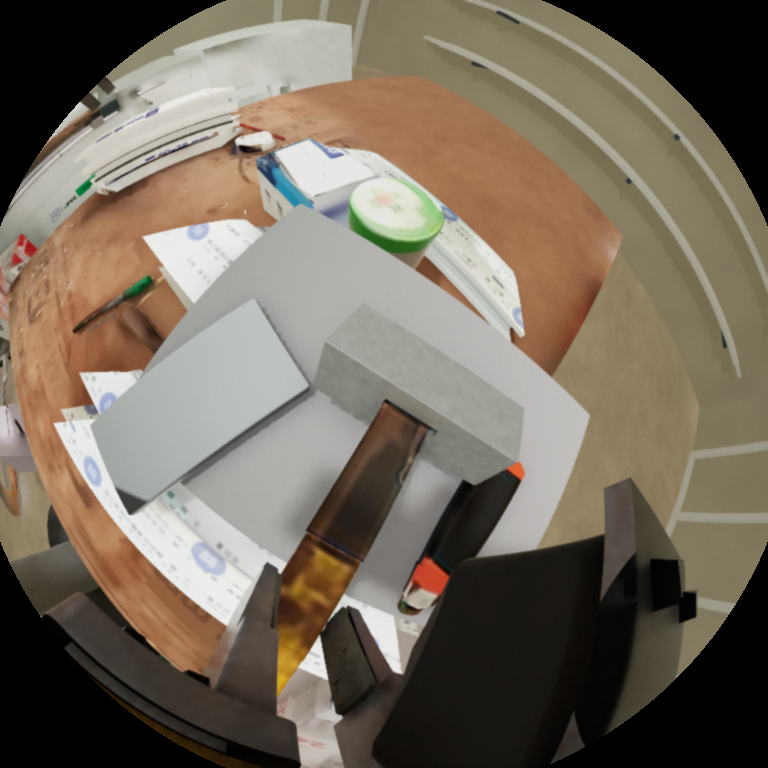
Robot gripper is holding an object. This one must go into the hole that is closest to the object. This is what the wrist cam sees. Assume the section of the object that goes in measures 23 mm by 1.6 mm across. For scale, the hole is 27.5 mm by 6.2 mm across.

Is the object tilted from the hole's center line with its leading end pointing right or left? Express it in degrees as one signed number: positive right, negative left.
1
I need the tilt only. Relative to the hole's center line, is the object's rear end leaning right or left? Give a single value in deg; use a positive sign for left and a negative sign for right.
1
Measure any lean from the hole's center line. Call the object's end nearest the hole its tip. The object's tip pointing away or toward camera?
toward
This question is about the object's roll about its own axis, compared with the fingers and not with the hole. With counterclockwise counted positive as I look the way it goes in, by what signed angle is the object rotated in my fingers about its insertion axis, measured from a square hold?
9°
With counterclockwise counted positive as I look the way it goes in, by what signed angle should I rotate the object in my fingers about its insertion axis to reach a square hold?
-9°
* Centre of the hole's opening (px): (409, 418)
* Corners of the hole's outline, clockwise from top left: (385, 398), (438, 431), (431, 437), (380, 405)
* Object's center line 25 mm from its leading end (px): (381, 463)
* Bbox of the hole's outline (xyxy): [380, 398, 438, 437]
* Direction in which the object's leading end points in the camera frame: [0.43, -0.67, 0.60]
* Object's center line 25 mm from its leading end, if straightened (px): (383, 461)
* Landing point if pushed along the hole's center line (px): (406, 415)
